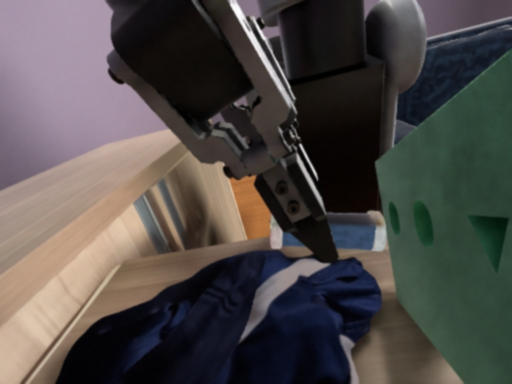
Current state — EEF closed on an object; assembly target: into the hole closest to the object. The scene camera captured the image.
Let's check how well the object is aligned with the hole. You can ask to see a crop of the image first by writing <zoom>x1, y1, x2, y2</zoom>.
<zoom>210, 90, 440, 320</zoom>
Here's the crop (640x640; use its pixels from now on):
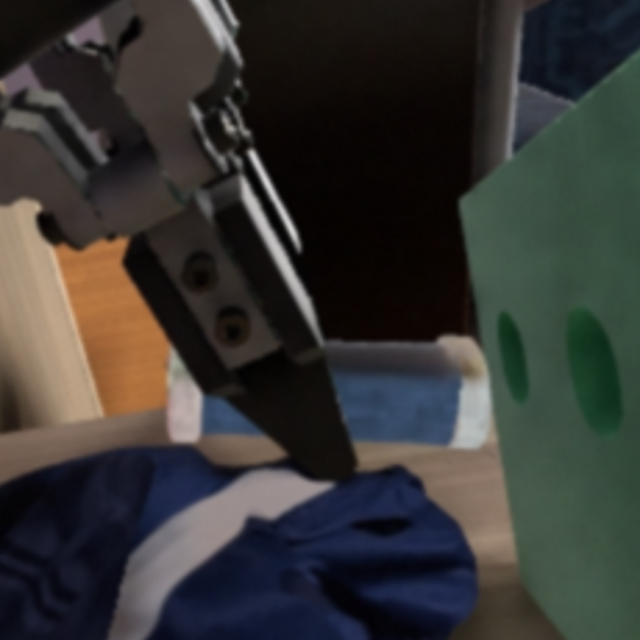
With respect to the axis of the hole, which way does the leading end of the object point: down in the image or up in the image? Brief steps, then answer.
Leading end at (474, 391)
50 mm back along its center line: (205, 389)
If it were straight, that would be at (209, 416)
The difference has a component of 27.6 px up in the image
At about 5.05 px/mm, that's 27.6 / 5.05 = 5.5 mm
Its back end leans asin(5.5 / 50) = 6° that way, so its leading end points down in the image
Final answer: down
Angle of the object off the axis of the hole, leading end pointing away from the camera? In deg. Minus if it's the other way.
5
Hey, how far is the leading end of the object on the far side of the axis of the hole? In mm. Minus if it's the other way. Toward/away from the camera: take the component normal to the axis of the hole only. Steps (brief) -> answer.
Leading end at (474, 391), hole at (591, 371)
Gap along the axis ≈ 19.2 mm
Pushed straight in, it lands at (589, 380)
Its miss has a component of 3.8 px farther from the camera
Scale that way ≈ 2.01 px/mm
Offset = 3.8 / 2.01 = 1.9 mm
Final answer: 1.9
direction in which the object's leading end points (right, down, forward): [0.98, -0.02, -0.18]
